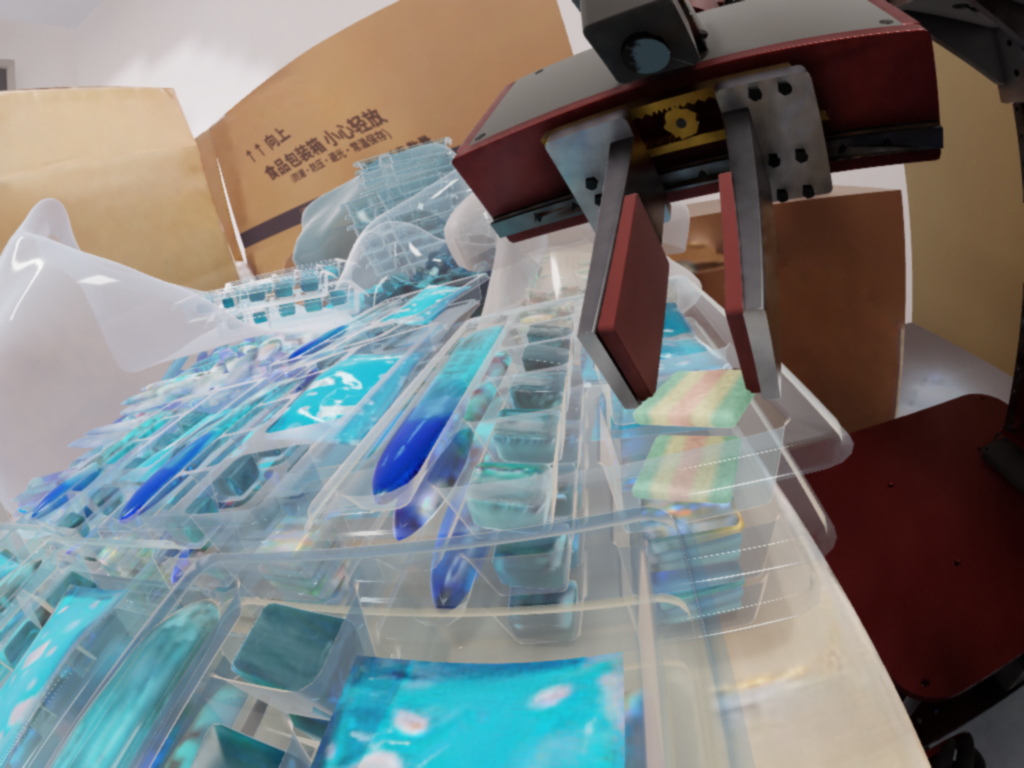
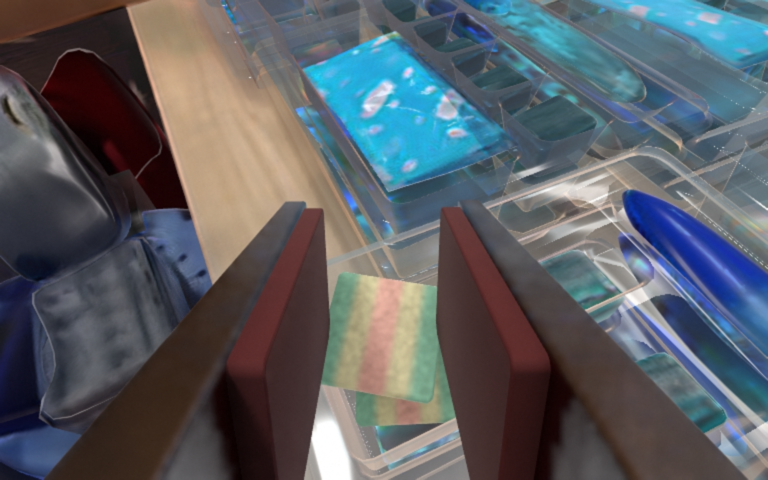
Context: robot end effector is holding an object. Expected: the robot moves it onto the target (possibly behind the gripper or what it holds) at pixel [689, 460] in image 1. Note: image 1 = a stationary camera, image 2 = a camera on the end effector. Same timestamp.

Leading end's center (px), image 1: (702, 402)
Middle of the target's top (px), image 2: (405, 367)
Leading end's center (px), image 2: (382, 336)
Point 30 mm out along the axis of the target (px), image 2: (399, 288)
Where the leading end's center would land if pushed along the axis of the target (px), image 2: (386, 367)
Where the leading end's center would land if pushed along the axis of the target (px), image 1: (707, 461)
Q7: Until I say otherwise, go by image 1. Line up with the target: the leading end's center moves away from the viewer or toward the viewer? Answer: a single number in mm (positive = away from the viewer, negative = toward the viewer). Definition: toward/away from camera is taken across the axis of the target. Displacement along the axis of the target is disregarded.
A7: 1.0
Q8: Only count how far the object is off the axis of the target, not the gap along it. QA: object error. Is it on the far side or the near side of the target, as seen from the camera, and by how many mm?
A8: Near side, 1.0 mm
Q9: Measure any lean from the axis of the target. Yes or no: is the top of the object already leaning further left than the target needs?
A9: yes
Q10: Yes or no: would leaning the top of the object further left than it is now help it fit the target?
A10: no
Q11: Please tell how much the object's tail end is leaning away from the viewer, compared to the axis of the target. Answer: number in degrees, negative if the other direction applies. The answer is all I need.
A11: 4.9
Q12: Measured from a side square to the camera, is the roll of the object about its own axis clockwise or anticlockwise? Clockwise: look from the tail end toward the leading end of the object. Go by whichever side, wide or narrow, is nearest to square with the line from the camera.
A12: Clockwise
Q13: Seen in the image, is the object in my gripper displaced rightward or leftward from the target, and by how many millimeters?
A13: Rightward, 3.7 mm
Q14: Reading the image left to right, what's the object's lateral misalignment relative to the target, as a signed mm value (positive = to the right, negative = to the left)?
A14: +3.7 mm
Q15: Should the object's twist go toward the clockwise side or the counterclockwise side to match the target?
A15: counterclockwise
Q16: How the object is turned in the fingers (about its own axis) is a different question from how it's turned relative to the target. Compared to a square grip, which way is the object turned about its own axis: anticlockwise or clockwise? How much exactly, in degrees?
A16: 11.0 deg clockwise
